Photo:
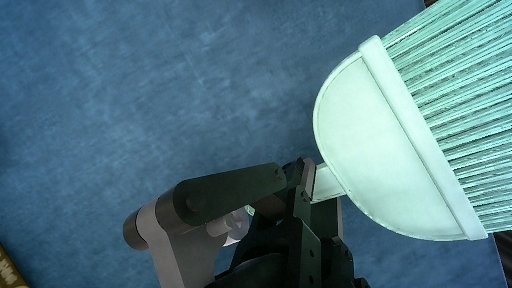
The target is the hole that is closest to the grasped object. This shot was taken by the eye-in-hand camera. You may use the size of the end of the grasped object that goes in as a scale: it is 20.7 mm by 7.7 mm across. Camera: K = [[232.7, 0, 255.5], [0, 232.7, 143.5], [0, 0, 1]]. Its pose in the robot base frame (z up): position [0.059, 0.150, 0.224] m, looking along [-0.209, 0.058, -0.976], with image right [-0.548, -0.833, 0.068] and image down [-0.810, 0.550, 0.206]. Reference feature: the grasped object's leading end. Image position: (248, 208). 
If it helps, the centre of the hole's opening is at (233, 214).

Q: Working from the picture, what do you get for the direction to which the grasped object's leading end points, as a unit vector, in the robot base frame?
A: [-0.04, 0.86, -0.51]

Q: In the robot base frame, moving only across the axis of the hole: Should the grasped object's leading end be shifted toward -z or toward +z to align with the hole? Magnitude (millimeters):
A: 0.2 mm -z

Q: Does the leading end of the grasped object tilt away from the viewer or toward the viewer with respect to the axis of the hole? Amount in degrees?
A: 9.7° away

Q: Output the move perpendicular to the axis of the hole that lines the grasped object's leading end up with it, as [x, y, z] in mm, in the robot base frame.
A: [-0.3, -0.1, -0.2]
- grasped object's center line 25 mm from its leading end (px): (272, 199)
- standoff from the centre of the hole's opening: 14.9 mm
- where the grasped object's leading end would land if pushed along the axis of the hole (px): (233, 214)
